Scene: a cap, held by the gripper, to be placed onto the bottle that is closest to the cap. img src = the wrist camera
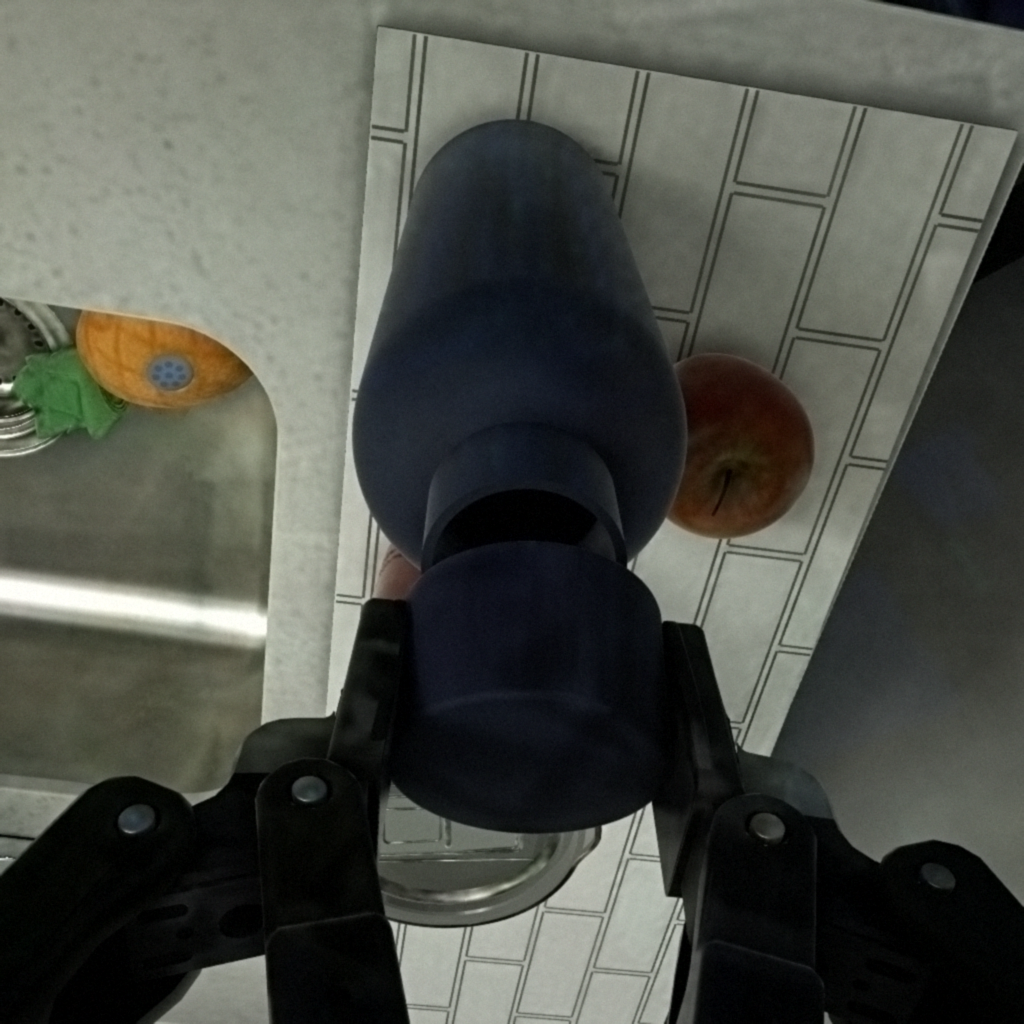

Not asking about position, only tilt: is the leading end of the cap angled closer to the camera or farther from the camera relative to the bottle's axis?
Closer
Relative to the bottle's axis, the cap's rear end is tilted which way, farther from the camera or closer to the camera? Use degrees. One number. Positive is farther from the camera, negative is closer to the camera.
16
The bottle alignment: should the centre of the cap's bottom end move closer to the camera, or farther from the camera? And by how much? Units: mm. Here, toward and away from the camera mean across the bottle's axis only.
0.5 mm closer
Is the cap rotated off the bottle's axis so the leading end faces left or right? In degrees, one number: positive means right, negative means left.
3
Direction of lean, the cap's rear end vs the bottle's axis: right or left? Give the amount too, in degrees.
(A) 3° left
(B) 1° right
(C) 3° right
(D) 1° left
A
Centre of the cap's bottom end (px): (531, 621)
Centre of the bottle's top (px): (524, 568)
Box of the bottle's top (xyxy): [421, 479, 627, 648]
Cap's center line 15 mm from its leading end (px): (528, 700)
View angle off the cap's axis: 54°
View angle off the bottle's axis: 35°
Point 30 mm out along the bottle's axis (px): (528, 682)
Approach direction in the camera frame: [-0.01, -0.53, 0.85]
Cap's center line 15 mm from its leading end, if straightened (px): (533, 682)
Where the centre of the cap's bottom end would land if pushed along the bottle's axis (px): (528, 570)
